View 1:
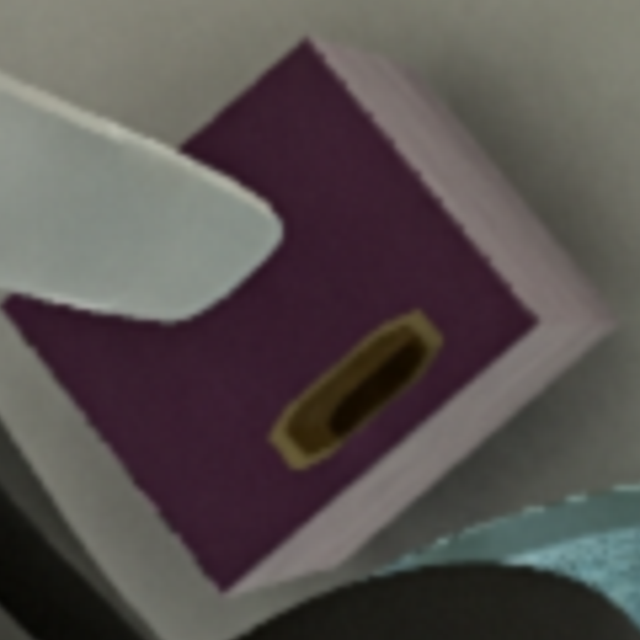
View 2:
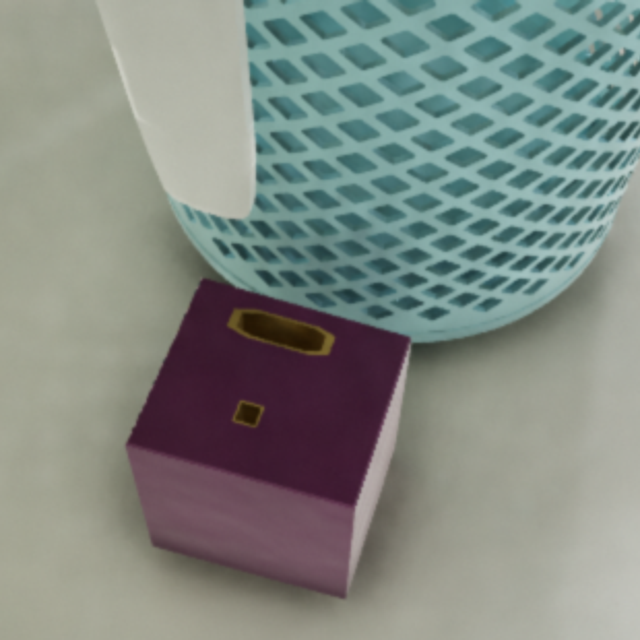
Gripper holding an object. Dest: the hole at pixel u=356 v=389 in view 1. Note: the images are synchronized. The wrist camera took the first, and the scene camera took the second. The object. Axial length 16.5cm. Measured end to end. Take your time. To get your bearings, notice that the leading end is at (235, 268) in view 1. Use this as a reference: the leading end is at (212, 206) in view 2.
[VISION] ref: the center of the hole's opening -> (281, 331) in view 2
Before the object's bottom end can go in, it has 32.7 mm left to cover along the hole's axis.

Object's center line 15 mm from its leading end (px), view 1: (137, 232)
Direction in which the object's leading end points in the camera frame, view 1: [0.34, 0.26, 0.90]

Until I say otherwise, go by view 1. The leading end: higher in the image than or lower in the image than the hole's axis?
Higher

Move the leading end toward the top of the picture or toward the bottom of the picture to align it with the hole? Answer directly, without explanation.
Down
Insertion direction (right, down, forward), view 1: [0.23, 0.14, 0.96]

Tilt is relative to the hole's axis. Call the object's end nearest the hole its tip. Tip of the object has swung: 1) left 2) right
2

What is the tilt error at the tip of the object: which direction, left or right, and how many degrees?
Right, 7°
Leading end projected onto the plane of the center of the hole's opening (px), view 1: (357, 272)

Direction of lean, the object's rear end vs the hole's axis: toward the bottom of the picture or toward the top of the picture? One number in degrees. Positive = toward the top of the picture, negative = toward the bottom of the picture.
7

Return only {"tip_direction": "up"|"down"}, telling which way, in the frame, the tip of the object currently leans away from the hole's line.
{"tip_direction": "down"}
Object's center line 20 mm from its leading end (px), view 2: (189, 107)
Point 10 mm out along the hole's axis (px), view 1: (322, 393)
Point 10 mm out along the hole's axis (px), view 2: (280, 290)
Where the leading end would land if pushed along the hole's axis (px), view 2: (227, 359)

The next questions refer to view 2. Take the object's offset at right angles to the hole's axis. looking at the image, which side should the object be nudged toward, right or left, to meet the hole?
right

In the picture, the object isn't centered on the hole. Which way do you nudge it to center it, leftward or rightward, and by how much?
Rightward, 7 mm
